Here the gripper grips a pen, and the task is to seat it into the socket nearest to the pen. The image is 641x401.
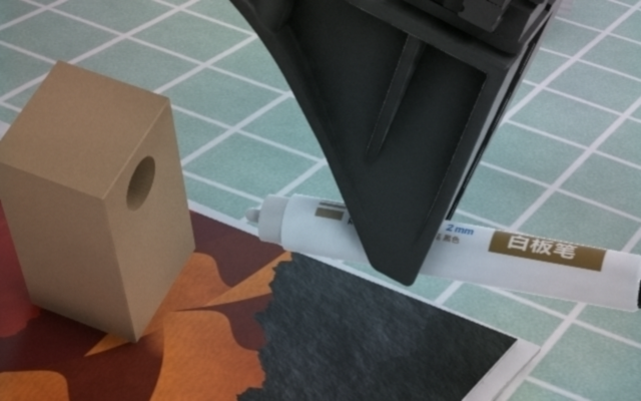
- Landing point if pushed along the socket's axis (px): (142, 176)
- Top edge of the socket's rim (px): (151, 156)
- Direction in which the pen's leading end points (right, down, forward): [-0.95, -0.17, 0.28]
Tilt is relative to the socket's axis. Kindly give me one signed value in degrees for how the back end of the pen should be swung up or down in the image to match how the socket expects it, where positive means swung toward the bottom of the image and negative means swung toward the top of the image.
+9°
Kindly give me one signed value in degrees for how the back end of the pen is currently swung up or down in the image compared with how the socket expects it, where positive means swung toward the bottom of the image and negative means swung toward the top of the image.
-9°
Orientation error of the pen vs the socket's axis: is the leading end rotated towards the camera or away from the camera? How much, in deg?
1° towards
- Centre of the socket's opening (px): (141, 183)
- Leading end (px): (245, 213)
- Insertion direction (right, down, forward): [-0.90, -0.32, 0.29]
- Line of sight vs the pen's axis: 72°
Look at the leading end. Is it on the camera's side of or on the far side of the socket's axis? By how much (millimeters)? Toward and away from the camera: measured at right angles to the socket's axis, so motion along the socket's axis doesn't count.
0.9 mm to the camera's side
